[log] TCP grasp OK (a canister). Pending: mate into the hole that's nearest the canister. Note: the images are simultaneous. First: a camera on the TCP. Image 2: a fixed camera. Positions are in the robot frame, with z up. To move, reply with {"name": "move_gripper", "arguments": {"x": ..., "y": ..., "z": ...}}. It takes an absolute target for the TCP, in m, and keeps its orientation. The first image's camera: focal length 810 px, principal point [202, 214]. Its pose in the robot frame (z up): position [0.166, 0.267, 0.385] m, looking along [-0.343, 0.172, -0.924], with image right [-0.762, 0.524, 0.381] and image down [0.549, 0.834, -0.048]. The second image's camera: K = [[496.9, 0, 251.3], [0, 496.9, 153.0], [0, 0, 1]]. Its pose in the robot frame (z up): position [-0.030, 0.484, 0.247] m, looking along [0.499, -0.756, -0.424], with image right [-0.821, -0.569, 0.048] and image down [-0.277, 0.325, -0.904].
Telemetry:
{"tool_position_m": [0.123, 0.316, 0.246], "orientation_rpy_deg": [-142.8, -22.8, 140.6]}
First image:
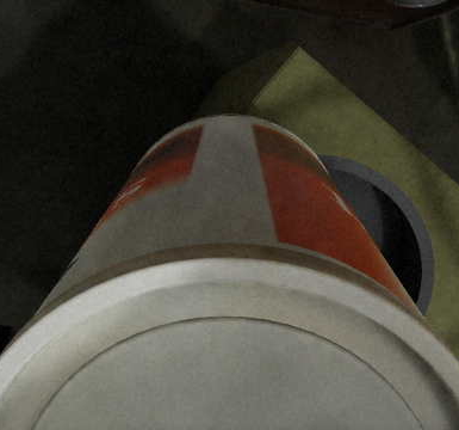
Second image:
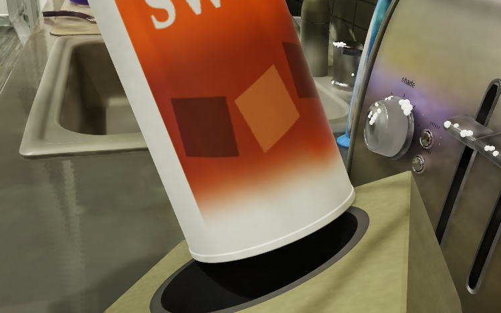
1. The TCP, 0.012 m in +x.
{"name": "move_gripper", "arguments": {"x": 0.135, "y": 0.316, "z": 0.246}}

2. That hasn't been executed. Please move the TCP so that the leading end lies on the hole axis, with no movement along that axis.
{"name": "move_gripper", "arguments": {"x": 0.111, "y": 0.347, "z": 0.253}}

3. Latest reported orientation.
[-142.8, -22.8, 140.6]
